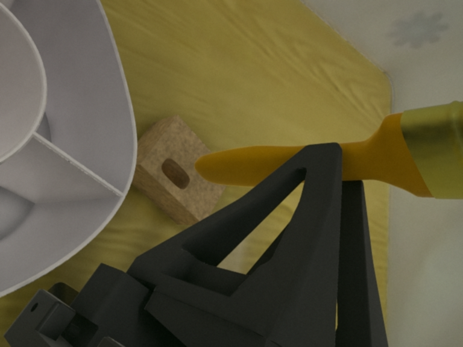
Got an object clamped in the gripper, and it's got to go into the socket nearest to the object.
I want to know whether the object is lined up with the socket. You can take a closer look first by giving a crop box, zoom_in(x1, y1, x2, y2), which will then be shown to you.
zoom_in(100, 70, 300, 270)
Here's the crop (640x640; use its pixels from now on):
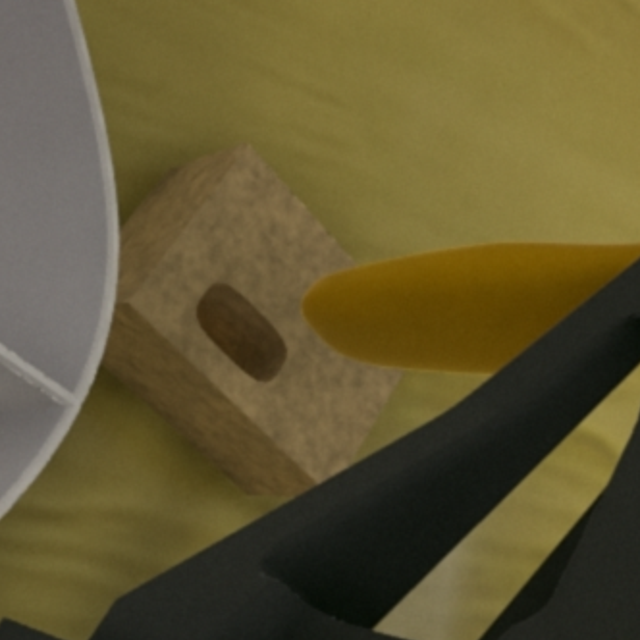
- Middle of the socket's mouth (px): x=242, y=333
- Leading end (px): x=320, y=321
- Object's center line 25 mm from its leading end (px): x=418, y=316
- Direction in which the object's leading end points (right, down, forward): [-0.67, 0.03, 0.74]
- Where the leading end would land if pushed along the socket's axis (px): x=214, y=337
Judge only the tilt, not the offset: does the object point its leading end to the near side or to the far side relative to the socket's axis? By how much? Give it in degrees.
Far side, 0.8°
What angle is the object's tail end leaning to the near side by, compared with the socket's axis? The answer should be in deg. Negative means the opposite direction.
0.8
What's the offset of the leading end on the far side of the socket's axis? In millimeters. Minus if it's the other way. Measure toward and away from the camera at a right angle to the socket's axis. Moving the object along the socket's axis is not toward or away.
-6.5
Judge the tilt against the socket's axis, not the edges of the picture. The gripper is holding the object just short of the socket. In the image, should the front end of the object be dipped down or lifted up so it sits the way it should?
down
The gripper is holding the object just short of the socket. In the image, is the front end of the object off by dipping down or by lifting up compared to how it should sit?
up
